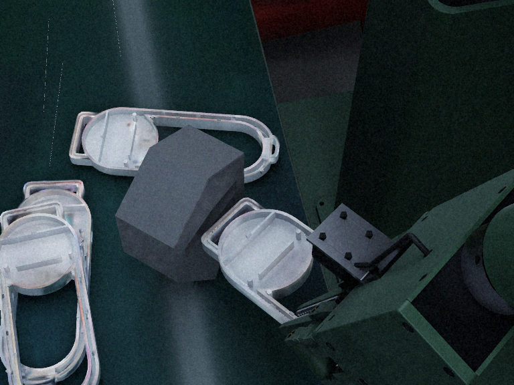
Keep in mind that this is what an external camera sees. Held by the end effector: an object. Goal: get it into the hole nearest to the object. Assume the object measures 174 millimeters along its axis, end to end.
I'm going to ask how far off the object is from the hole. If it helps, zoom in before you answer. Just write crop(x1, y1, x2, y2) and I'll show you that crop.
crop(130, 100, 410, 380)
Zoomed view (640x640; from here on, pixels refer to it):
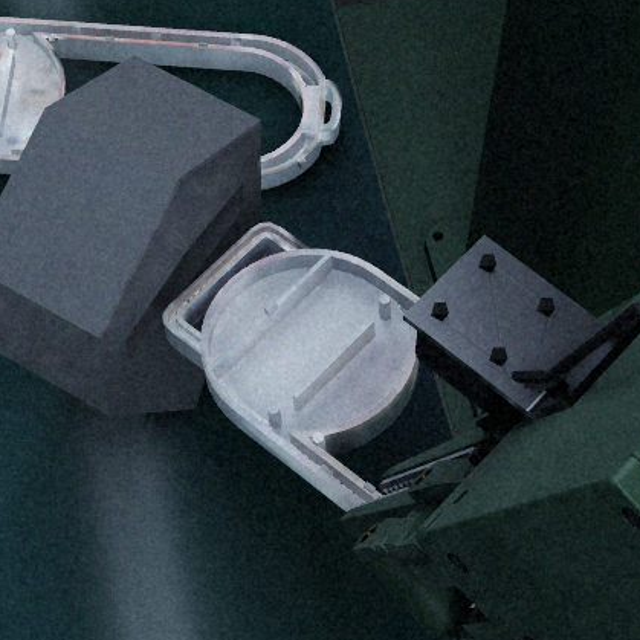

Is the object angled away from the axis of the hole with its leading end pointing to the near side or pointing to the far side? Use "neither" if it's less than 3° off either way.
Far side

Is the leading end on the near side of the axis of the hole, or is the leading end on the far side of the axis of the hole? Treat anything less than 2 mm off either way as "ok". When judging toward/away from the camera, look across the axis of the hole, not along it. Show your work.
Leading end at [212, 275], hole at [186, 269]
Gap along the axis ≈ 6.4 mm
Pushed straight in, it lands at [194, 266]
Its miss has a component of 5.5 px to the far side
Scale that way ≈ 0.97 px/mm
Offset = 5.5 / 0.97 = 5.7 mm
Answer: Far side

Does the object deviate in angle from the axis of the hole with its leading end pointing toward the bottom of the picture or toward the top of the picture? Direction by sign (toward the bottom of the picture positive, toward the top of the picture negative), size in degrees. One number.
-7

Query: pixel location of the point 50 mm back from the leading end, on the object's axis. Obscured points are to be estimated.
[335, 367]

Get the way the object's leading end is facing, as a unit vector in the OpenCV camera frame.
[-0.74, -0.52, 0.43]

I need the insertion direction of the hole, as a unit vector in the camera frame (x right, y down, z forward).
[-0.85, -0.45, 0.26]

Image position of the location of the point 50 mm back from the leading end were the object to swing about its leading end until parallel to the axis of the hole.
[354, 352]

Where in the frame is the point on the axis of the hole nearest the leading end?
[204, 279]
